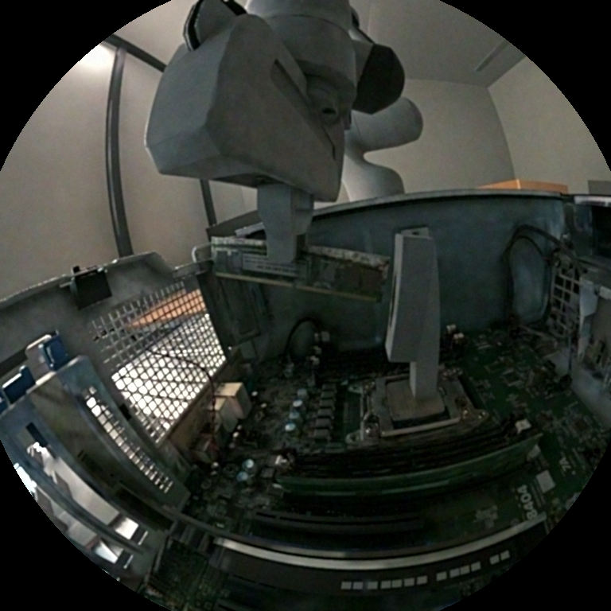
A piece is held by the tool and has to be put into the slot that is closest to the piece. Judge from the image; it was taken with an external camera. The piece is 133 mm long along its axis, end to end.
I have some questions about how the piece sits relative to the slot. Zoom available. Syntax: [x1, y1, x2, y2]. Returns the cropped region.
[180, 160, 440, 420]
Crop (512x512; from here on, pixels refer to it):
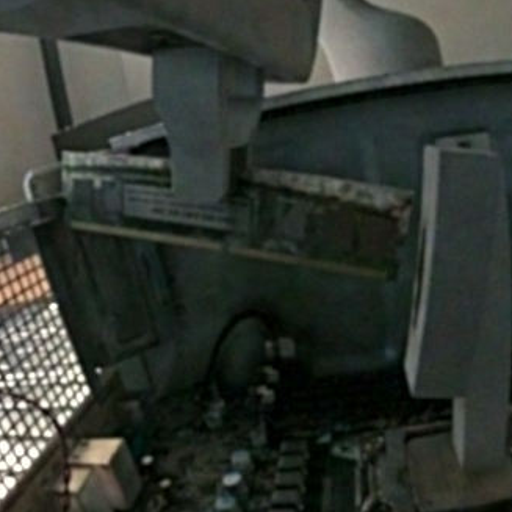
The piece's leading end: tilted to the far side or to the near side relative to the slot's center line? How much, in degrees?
near side, 4 degrees
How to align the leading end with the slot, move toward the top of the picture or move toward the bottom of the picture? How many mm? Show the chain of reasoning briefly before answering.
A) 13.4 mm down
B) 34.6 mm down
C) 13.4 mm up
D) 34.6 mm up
Leading end at (404, 238), slot at (420, 280)
Gap along the axis ≈ 4.3 mm
Pushed straight in, it lands at (417, 238)
Its miss has a component of 41.5 px toward the top of the picture
Scale that way ≈ 3.1 px/mm
Offset = 41.5 / 3.1 = 13.4 mm
Answer: A
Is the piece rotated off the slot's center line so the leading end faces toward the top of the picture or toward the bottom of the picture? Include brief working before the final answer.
Leading end at (404, 238)
50 mm back along its center line: (259, 214)
If it were straight, that would be at (255, 234)
The difference has a component of 21.1 px toward the top of the picture
At about 2.93 px/mm, that's 21.1 / 2.93 = 7.2 mm
Its rear end leans asin(7.2 / 50) = 8° that way, so its leading end points toward the bottom of the picture
Answer: down
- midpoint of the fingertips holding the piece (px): (213, 198)
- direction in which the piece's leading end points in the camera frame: [0.95, 0.18, -0.24]
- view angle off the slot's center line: 78 degrees
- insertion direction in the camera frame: [0.98, 0.03, -0.17]
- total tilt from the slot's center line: 9 degrees
